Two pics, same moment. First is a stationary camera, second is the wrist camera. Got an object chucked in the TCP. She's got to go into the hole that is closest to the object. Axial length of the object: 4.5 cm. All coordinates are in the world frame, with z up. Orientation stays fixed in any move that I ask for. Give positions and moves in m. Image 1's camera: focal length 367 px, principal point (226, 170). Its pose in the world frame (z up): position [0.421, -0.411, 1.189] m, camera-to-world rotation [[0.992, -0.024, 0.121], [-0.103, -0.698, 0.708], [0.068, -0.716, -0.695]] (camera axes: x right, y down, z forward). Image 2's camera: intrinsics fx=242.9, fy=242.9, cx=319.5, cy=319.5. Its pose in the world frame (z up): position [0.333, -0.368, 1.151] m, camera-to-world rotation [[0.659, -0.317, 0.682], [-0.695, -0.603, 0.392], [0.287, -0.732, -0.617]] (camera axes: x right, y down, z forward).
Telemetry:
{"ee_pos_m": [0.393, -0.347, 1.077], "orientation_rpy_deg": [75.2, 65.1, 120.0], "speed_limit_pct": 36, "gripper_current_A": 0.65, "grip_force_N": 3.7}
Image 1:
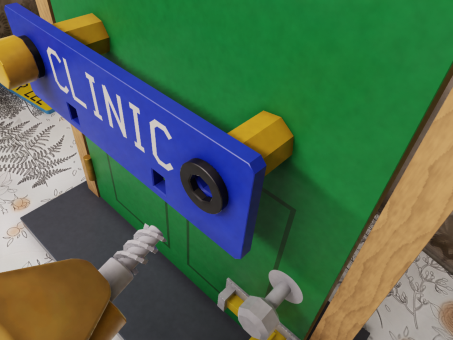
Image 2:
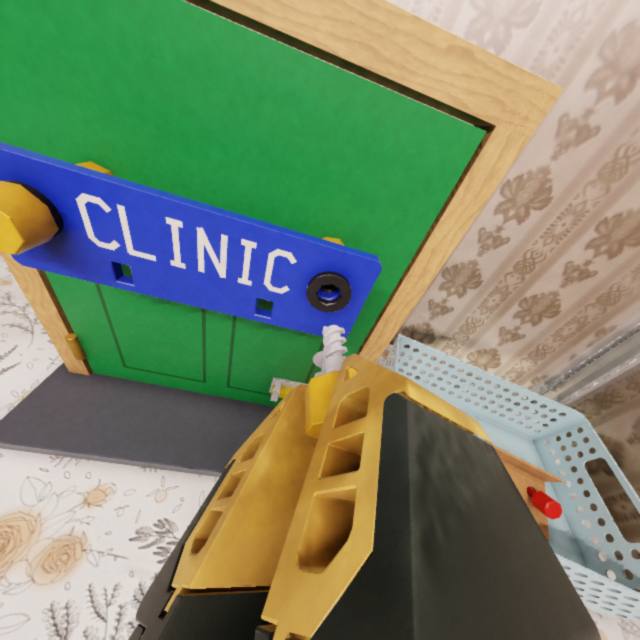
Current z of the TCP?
1.077 m
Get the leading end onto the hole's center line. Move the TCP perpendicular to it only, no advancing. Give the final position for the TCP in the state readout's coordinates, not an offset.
[0.391, -0.345, 1.079]
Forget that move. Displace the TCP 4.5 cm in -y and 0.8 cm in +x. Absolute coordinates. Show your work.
Now at [0.393, -0.347, 1.077]
Move by [0.008, -0.045, 0.000]
x: 0.393 + 0.008 = 0.401
y: -0.347 - 0.045 = -0.392
z: 1.077 + 0.000 = 1.077
Answer: [0.401, -0.392, 1.077]
